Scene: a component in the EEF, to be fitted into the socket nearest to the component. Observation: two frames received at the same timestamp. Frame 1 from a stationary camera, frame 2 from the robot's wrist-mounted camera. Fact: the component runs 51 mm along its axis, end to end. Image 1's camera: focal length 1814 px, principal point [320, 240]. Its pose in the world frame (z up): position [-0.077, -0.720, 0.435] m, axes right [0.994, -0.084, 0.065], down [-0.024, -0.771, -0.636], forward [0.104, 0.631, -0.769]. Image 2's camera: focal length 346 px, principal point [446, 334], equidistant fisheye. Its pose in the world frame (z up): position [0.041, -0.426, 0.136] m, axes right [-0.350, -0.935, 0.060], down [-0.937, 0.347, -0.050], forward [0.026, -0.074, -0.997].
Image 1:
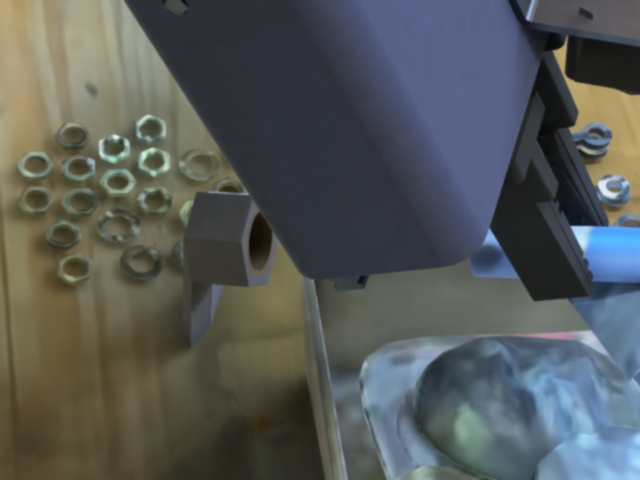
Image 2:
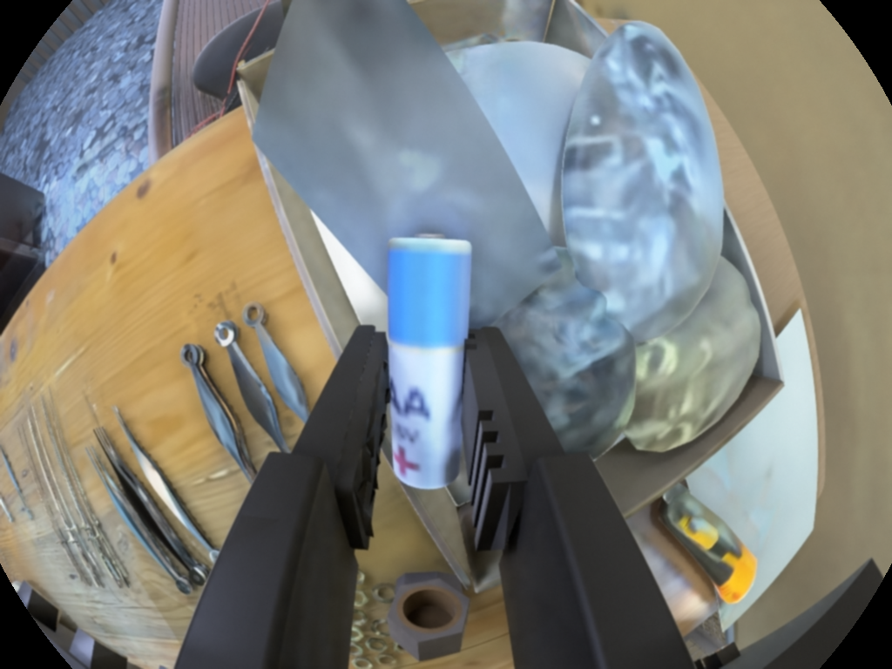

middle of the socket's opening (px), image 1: [260, 240]
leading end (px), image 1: [476, 249]
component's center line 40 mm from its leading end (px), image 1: [622, 255]
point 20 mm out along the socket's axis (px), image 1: [327, 245]
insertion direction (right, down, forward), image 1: [-0.94, -0.07, 0.33]
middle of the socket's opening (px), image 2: [429, 608]
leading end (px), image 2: [426, 471]
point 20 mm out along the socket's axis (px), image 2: [428, 576]
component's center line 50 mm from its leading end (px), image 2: [430, 239]
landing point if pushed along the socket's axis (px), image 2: [428, 613]
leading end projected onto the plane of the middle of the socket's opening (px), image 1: [259, 234]

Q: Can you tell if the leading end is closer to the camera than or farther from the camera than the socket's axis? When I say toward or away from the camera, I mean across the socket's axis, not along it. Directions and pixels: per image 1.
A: closer

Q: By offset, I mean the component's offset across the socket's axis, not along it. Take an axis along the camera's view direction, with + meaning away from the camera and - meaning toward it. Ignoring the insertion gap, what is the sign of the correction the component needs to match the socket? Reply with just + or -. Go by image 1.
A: +

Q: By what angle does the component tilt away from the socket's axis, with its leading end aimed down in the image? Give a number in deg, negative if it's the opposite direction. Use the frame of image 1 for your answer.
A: 1.8

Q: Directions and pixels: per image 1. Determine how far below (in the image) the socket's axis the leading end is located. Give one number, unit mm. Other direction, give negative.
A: -1.8

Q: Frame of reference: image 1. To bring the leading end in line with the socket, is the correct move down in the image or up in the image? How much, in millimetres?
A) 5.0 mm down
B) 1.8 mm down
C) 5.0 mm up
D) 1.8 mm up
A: B

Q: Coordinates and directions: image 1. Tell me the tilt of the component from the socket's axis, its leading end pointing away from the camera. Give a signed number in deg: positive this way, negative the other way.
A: 2.6

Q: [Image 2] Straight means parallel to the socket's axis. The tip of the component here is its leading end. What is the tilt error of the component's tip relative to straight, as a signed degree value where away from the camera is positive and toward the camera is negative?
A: +3.2°
